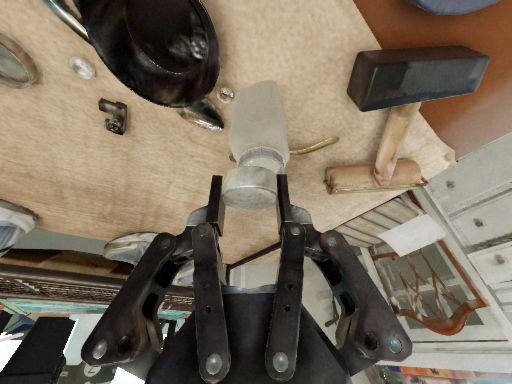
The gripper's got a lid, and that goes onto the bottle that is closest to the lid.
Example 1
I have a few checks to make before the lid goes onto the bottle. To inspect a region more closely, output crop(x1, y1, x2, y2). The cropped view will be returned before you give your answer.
crop(170, 120, 310, 260)
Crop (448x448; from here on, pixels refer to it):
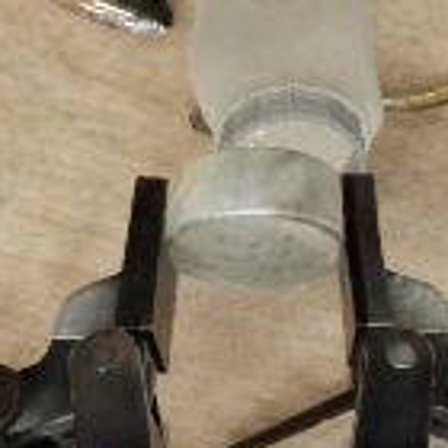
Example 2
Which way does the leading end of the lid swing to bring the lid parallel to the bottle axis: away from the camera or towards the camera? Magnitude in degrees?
Away, 10 degrees
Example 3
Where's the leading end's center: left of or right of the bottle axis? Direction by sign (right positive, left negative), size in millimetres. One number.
-8.6
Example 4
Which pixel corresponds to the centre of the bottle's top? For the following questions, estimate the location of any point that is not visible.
(292, 169)
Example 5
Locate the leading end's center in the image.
(255, 194)
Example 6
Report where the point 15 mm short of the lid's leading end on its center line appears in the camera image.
(255, 254)
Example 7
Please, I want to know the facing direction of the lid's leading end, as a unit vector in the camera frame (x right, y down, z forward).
[-0.02, -0.88, 0.47]
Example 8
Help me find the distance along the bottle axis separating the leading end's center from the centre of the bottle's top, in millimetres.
7.9 mm
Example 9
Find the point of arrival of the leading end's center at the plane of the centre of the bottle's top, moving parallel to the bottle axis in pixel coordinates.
(256, 169)
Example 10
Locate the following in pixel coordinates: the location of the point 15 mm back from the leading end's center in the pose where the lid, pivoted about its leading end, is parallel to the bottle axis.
(254, 247)
